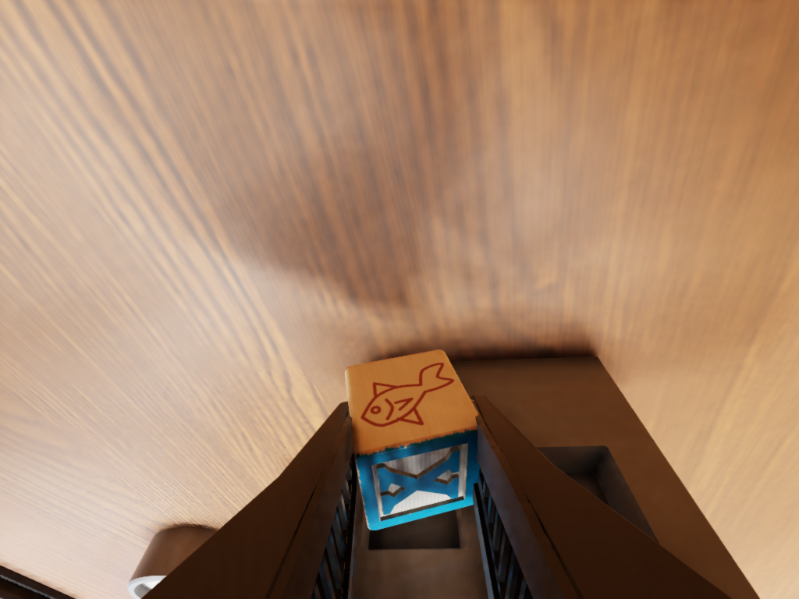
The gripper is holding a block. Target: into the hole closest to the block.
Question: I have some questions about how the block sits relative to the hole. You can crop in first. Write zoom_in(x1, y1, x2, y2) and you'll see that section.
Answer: zoom_in(280, 279, 600, 599)
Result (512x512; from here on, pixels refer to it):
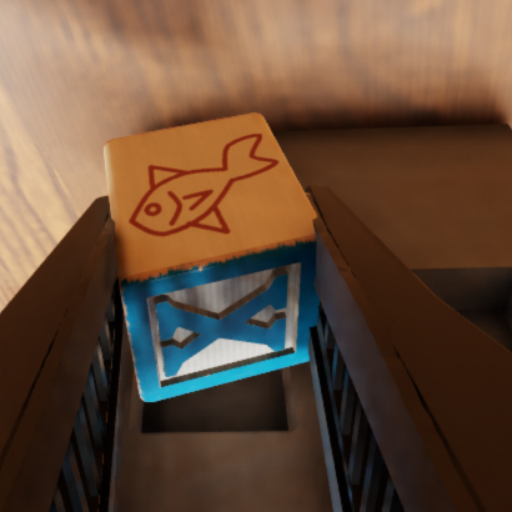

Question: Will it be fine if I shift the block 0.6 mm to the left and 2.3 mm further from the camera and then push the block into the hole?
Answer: No. Swing the block's tail end 5° nearer to the camera, pivoting on its leading end. Turn it 13° clockwise, as seen from its tail end. Then make that move, and push it straight in.

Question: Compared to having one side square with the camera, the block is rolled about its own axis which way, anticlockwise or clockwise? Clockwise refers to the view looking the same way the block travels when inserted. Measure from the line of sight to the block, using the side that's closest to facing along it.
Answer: anticlockwise

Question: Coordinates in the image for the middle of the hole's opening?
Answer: (210, 344)

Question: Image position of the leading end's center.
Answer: (210, 300)

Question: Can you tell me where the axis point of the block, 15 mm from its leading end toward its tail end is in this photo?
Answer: (207, 245)

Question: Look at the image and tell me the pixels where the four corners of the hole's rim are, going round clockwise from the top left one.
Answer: (142, 275), (277, 272), (297, 430), (128, 433)

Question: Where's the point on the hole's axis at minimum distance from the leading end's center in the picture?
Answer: (206, 289)

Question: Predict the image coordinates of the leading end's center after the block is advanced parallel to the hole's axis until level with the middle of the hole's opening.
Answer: (214, 355)

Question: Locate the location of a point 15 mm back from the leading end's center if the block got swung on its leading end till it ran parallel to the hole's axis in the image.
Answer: (207, 251)

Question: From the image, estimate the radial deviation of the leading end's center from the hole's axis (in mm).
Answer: 2.4
